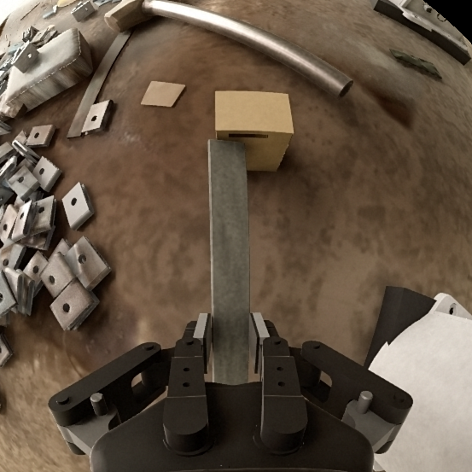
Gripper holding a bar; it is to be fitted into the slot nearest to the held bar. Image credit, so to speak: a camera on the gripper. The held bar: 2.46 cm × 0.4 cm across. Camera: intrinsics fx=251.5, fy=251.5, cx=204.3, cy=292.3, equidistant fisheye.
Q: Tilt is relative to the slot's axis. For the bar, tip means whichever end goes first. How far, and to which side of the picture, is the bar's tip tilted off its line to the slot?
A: 2° to the left
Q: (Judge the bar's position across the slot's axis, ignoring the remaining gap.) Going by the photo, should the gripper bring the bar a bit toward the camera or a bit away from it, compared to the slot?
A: A bit toward the camera, 5.1 mm.
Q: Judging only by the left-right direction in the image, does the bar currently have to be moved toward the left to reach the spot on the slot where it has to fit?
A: No
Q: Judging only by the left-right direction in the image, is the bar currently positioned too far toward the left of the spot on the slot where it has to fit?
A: Yes
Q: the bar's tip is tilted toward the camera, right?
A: yes
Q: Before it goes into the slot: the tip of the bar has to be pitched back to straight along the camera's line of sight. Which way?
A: Away from the lens
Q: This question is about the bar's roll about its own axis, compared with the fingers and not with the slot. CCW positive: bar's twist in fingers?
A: -16°
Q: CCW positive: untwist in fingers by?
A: +16°
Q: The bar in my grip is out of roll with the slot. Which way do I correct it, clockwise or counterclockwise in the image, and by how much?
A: Counterclockwise, by 17°.
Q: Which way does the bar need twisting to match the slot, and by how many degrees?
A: Counterclockwise, 17°
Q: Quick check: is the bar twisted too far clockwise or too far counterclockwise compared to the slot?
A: clockwise
